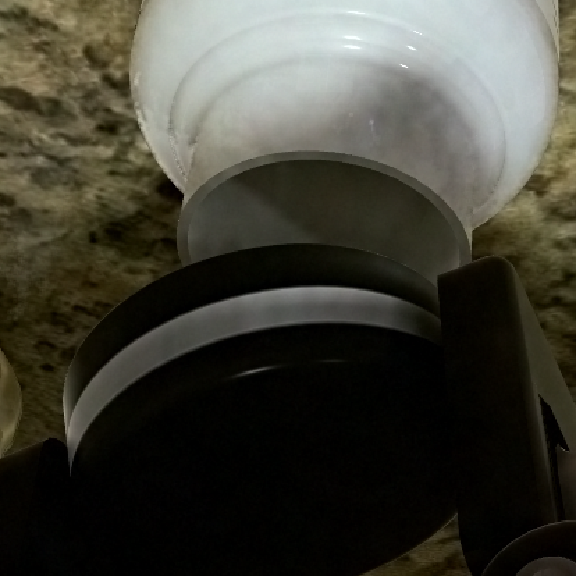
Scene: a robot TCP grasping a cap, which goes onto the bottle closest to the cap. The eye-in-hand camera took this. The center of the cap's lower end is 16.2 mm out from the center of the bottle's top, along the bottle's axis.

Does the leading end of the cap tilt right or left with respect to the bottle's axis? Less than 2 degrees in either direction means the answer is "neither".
left

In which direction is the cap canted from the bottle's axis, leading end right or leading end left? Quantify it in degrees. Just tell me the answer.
16 degrees left

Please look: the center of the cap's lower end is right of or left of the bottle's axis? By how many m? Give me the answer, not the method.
0.0042 m left

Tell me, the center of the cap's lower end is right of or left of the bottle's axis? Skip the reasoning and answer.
left

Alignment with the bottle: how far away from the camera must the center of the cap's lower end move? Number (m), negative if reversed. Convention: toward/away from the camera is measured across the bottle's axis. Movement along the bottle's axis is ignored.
-0.0010

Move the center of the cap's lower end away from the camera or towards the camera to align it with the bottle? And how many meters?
0.0010 m towards

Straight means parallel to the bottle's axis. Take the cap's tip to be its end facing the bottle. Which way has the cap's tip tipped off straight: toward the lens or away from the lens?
Away from the lens, by 3°.

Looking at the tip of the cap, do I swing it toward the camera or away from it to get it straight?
Toward
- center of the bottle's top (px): x=323, y=255
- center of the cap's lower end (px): x=265, y=378
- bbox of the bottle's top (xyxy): [175, 151, 469, 344]
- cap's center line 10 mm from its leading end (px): x=283, y=460
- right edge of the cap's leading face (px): x=457, y=361
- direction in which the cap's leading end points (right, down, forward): [-0.20, -0.75, 0.64]
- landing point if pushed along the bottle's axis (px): x=283, y=256
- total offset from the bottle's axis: 0.0043 m
